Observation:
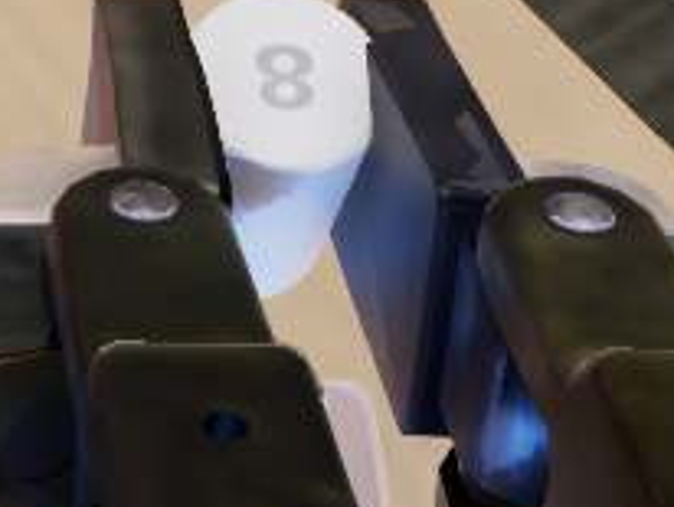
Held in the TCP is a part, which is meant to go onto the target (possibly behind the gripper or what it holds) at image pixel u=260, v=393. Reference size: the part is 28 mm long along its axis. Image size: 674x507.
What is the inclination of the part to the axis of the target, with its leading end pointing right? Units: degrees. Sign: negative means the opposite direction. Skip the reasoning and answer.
-12
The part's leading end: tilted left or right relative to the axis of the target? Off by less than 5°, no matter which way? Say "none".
left
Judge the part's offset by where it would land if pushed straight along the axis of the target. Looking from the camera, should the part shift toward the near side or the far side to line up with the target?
Near side
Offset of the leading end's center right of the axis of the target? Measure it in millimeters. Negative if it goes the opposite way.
-0.6
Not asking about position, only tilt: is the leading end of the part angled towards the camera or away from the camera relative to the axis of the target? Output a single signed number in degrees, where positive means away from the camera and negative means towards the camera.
5
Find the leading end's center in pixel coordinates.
(232, 212)
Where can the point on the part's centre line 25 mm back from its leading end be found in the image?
(279, 91)
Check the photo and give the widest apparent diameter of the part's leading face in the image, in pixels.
191 px
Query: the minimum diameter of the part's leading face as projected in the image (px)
170 px
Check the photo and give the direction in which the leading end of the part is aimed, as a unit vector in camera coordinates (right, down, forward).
[-0.04, 0.51, 0.86]
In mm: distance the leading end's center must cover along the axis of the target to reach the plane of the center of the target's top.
31.9 mm
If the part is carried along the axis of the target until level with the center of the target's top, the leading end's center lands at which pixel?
(249, 351)
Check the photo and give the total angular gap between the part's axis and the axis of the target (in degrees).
13°
